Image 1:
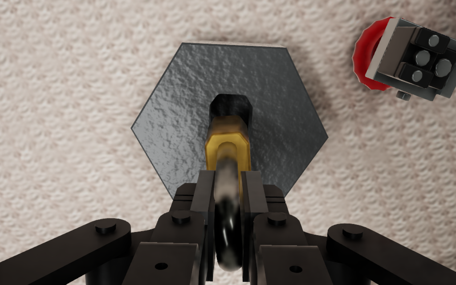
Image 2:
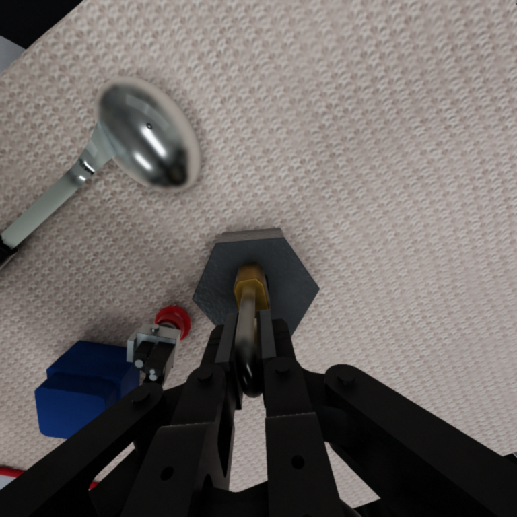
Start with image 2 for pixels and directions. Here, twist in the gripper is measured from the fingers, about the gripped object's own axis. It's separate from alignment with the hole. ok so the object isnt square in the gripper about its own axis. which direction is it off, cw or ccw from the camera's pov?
ccw

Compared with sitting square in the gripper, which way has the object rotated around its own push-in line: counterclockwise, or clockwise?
It has rotated counterclockwise, by 5.0 degrees.

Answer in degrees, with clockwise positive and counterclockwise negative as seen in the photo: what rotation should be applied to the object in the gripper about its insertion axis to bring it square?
+5.0°

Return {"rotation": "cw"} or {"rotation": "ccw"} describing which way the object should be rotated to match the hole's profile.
{"rotation": "cw"}

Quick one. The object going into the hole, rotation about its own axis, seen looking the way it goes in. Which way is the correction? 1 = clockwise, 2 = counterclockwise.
1

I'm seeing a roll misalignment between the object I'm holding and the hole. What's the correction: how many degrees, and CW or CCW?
6.6° CW

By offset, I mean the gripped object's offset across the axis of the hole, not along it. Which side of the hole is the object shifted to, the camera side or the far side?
The camera side, 8.4 mm.

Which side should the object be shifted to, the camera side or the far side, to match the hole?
The far side, 8.4 mm.

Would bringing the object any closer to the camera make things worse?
Yes

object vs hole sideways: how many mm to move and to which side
1.3 mm, right

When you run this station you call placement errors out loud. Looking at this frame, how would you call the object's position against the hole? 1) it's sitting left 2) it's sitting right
1

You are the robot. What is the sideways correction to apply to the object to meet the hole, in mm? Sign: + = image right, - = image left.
+1.3 mm
